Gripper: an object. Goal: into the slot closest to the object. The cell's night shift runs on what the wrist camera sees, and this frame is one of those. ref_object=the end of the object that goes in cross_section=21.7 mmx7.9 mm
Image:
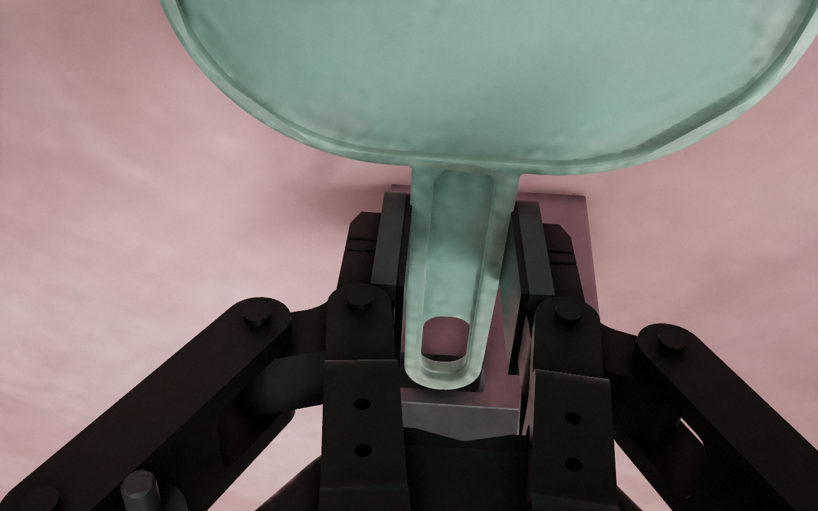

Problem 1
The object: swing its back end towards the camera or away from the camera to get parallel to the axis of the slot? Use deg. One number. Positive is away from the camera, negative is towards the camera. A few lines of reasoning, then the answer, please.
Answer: If it were straight, the object would be seen about 31° from end-on
It's seen about 37° from end-on
Its back end leans 37 - 31 = 6° away from the camera, so its leading end points towards the camera
Answer: -6
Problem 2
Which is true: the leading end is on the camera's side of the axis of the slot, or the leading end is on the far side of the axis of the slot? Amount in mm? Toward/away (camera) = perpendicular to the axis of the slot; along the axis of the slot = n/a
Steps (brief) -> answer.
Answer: Leading end at (440, 380), slot at (440, 372)
Gap along the axis ≈ 3.4 mm
Pushed straight in, it lands at (439, 386)
Its miss has a component of 14.1 px towards the camera
Scale that way ≈ 2.99 px/mm
Offset = 14.1 / 2.99 = 4.7 mm
Answer: 4.7 mm to the camera's side
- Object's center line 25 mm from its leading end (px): (447, 322)
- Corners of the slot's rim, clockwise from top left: (398, 352), (484, 357), (484, 392), (395, 387)
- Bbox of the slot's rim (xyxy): [395, 352, 484, 392]
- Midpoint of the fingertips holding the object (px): (457, 245)
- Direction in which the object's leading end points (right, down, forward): [-0.04, 0.72, 0.70]
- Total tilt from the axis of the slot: 7°
